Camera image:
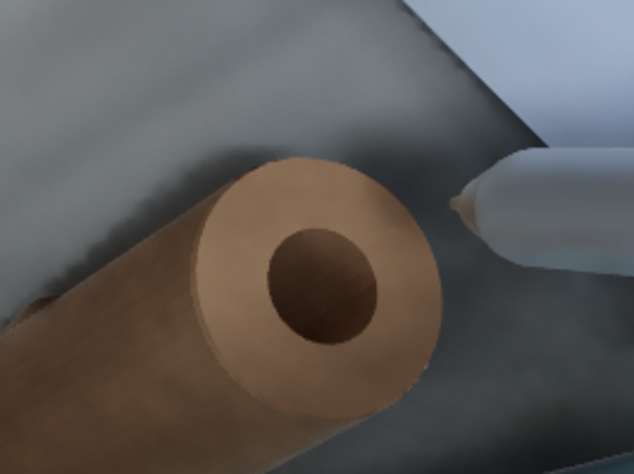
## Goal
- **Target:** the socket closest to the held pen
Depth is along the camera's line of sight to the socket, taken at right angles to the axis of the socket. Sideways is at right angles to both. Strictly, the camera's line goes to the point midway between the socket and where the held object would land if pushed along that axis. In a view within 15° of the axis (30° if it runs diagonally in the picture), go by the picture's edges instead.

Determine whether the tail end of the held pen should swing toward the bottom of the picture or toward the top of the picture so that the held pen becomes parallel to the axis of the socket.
up
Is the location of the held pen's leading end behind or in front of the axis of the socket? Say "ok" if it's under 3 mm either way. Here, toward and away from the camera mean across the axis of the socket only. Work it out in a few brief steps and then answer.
Leading end at [453, 203], socket at [323, 285]
Gap along the axis ≈ 30.8 mm
Pushed straight in, it lands at [249, 326]
Its miss has a component of 84.1 px toward the viewer
Scale that way ≈ 10.68 px/mm
Offset = 84.1 / 10.68 = 7.9 mm
Final answer: in front
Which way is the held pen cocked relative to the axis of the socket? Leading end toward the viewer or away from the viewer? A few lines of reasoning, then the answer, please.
Leading end at [453, 203]
20 mm back along its center line: [587, 210]
If it were straight, that would be at [608, 110]
The difference has a component of 56.9 px toward the viewer
At about 11.26 px/mm, that's 56.9 / 11.26 = 5.1 mm
Its tail end leans asin(5.1 / 20) = 15° that way, so its leading end points away from the viewer
Final answer: away
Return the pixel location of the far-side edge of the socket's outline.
[367, 259]
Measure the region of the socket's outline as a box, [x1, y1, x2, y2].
[267, 228, 377, 344]
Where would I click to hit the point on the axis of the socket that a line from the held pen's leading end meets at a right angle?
[528, 163]
